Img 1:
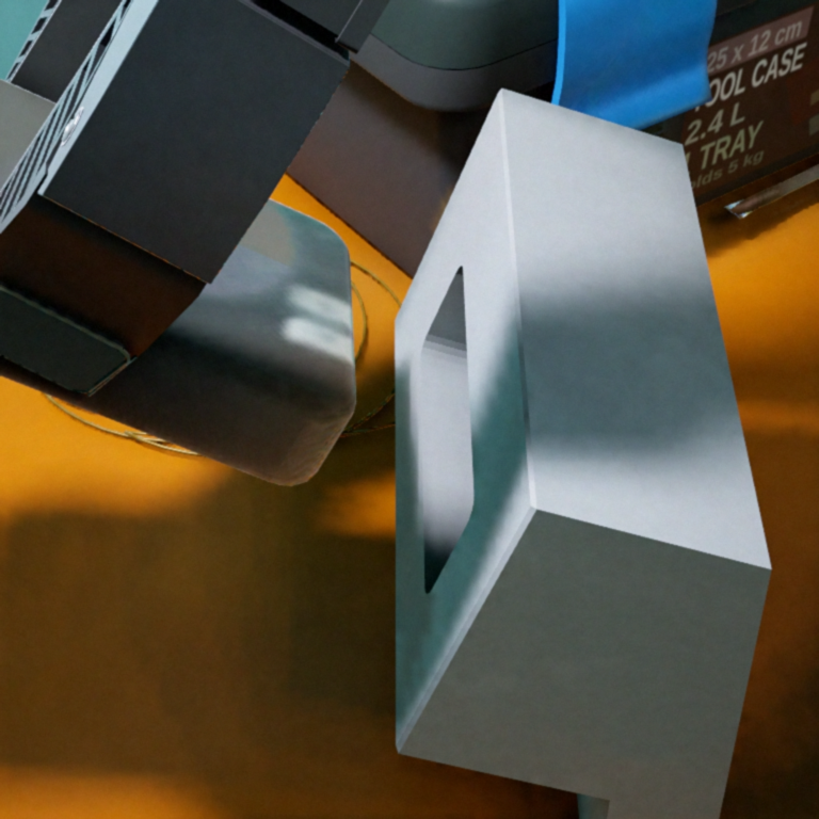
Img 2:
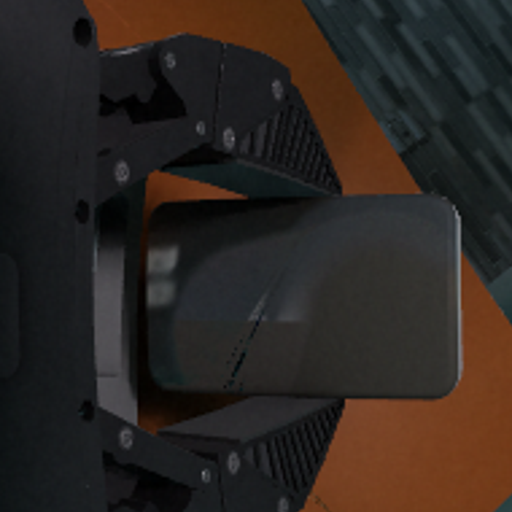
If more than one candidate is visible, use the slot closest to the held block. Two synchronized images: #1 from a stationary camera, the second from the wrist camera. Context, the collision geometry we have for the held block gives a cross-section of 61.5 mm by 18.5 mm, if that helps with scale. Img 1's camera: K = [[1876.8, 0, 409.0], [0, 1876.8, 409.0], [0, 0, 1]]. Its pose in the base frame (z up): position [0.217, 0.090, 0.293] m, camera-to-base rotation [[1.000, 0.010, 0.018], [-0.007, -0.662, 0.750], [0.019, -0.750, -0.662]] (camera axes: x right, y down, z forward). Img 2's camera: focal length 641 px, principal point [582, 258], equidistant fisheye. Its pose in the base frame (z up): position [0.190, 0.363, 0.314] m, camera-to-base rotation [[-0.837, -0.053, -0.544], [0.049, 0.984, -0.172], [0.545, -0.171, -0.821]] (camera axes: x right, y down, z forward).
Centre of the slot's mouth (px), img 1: [444, 421]
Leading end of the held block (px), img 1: [334, 359]
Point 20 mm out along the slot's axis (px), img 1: [335, 391]
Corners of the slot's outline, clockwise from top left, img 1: [462, 258], [474, 509], [424, 602], [420, 347]
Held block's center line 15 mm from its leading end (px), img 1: [255, 326]
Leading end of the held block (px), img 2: [157, 295]
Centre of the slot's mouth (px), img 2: [109, 281]
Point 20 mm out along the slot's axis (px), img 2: [157, 281]
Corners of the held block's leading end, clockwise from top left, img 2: [145, 211], [171, 217], [172, 374], [146, 380]
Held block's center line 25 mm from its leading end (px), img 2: [219, 296]
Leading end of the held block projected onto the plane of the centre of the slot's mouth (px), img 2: [105, 295]
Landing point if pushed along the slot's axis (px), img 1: [449, 390]
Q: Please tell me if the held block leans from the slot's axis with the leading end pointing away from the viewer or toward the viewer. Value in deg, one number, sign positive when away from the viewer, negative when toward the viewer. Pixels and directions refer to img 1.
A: +4
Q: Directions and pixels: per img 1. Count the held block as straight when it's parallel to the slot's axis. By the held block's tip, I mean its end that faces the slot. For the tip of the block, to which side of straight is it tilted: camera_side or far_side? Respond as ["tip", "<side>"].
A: ["tip", "far_side"]
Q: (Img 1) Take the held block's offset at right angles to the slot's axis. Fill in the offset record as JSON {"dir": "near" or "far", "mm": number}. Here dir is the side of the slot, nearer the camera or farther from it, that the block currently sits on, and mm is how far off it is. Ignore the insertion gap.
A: {"dir": "far", "mm": 2.3}
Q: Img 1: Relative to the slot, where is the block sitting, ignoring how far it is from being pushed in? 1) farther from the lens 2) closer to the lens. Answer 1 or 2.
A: 1
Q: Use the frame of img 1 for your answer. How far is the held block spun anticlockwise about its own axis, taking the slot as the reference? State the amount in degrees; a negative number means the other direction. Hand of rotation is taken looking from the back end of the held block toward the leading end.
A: +7
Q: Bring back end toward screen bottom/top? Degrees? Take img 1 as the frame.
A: Toward screen bottom, 7°
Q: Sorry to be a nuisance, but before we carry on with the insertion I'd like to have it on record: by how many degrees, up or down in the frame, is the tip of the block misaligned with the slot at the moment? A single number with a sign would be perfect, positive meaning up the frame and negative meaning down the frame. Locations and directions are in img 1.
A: -7°
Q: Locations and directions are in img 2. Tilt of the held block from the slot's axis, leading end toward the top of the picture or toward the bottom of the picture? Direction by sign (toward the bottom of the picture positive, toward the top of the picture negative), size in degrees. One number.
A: 0
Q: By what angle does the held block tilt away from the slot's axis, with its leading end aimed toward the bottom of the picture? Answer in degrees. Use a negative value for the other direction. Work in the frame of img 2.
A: 0
